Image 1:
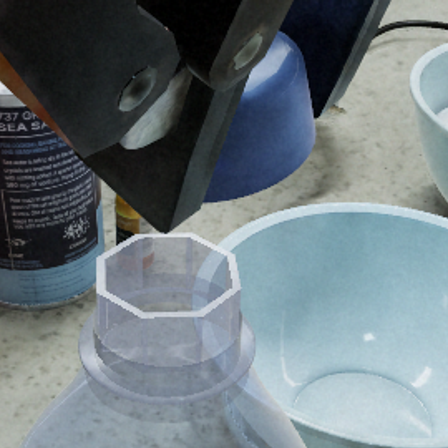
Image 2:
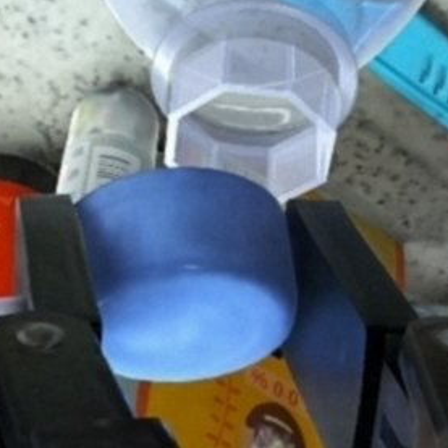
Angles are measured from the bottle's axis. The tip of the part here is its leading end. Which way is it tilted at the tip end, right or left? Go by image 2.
left
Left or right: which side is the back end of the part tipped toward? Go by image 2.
Right
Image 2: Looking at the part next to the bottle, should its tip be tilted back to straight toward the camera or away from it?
Its tip should be tilted back away from the camera.
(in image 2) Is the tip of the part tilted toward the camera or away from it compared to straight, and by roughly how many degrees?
Toward the camera, 7.7°
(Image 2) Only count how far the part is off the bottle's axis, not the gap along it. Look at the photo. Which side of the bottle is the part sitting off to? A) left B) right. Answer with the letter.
A
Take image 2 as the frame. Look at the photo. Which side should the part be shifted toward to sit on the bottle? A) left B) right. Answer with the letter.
B
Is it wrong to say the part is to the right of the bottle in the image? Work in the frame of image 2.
Yes
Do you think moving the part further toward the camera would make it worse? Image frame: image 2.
Yes
